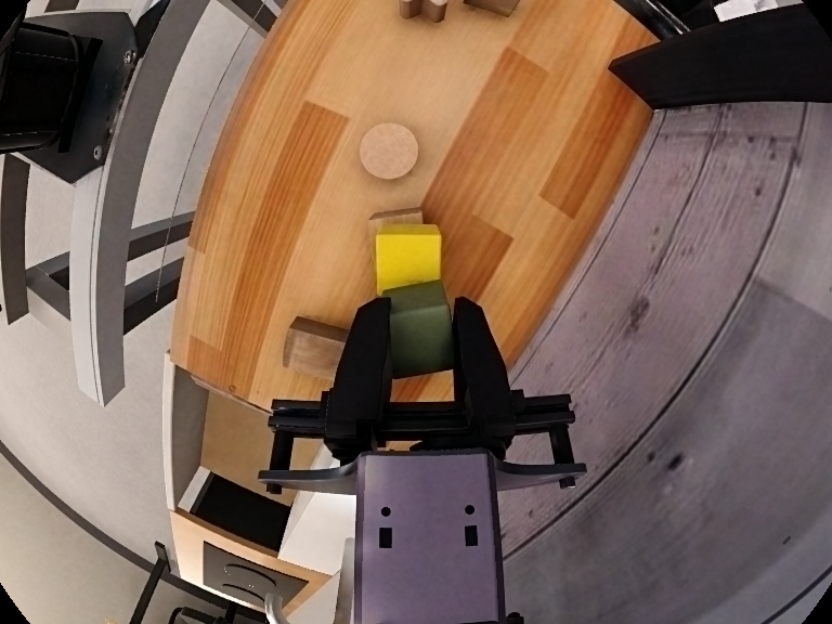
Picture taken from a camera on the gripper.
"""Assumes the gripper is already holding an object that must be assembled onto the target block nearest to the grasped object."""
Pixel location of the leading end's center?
(418, 313)

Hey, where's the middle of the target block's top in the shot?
(408, 266)

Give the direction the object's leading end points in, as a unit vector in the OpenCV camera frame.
[-0.01, -0.43, 0.90]

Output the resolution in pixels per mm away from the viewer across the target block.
2.2

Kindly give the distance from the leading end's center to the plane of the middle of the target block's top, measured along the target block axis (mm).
3.6

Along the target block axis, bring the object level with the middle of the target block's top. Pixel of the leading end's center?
(417, 310)

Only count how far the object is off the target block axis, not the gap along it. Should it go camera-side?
Yes.

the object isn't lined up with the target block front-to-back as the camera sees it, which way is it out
back, away from the camera

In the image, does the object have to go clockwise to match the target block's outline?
Yes.

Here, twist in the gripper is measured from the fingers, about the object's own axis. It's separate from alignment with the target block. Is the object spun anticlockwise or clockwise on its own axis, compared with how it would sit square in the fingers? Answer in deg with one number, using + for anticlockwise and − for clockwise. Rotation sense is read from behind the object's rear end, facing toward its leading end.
10

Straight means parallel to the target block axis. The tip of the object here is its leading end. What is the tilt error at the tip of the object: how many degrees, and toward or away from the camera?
2° toward the camera
